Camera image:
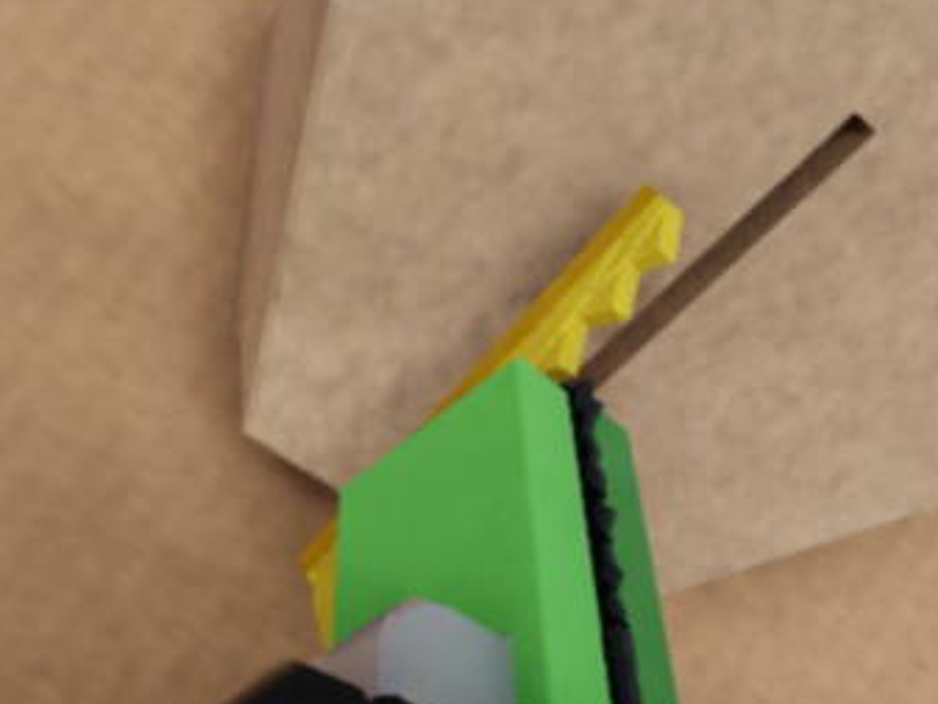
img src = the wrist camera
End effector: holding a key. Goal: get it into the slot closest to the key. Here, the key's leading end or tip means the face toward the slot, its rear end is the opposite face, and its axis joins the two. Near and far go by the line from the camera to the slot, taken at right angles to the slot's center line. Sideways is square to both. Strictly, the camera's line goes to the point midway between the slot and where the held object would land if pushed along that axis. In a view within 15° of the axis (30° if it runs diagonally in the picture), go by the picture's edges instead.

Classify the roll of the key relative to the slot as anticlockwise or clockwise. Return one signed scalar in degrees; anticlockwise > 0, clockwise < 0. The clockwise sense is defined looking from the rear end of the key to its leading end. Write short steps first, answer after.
Across its leading end, its midline runs from (308, 563) to (655, 189)
Matched to the slot, that would run from (312, 566) to (651, 186)
So it's rolled about 1° clockwise
So: -1
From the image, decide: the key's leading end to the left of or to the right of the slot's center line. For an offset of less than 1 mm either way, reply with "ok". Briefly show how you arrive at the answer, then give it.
Leading end at (477, 381), slot at (684, 290)
Gap along the axis ≈ 12.7 mm
Pushed straight in, it lands at (458, 312)
Its miss has a component of 217.3 px to the left
Scale that way ≈ 9.52 px/mm
Offset = 217.3 / 9.52 = 22.8 mm
So: Left
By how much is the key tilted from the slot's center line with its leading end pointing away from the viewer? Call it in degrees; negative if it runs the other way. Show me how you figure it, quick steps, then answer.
If it were straight, the key would be seen about 36° from end-on
It's seen about 32° from end-on
Its rear end leans 36 - 32 = 4° toward the viewer, so its leading end points away from the viewer
So: 4
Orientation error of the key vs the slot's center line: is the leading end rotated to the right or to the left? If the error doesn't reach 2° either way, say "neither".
Left
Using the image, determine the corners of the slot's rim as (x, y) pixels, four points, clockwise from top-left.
(507, 434), (855, 111), (876, 132), (530, 450)
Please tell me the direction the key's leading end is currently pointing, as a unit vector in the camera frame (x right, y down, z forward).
[-0.25, -0.39, 0.88]
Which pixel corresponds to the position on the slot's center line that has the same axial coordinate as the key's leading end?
(721, 356)
